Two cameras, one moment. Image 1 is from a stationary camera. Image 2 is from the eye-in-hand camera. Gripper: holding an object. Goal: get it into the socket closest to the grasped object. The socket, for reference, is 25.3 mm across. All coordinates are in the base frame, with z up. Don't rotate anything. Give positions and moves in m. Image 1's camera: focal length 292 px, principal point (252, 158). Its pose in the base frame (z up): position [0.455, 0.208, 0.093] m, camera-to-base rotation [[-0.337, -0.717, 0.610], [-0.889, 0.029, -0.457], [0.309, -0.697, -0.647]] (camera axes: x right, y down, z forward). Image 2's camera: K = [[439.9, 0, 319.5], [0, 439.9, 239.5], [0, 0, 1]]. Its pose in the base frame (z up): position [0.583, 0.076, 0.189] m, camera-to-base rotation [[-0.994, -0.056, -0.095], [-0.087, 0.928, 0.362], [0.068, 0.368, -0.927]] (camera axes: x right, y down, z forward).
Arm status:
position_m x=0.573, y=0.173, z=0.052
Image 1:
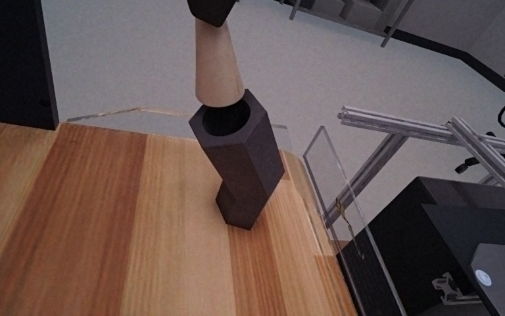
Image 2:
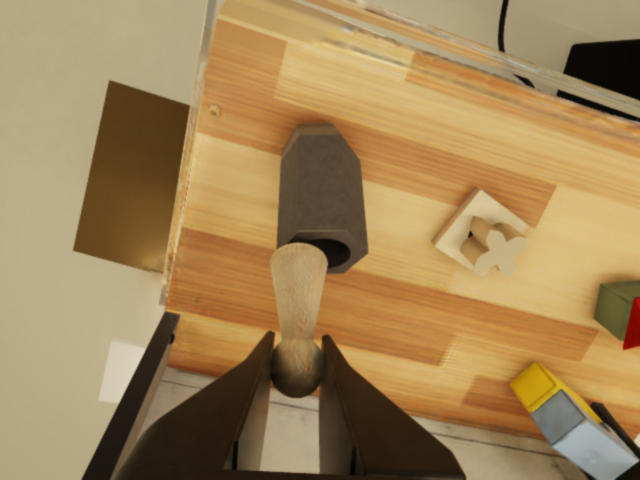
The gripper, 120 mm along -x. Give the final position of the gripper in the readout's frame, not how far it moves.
x=0.453, y=0.173, z=0.052
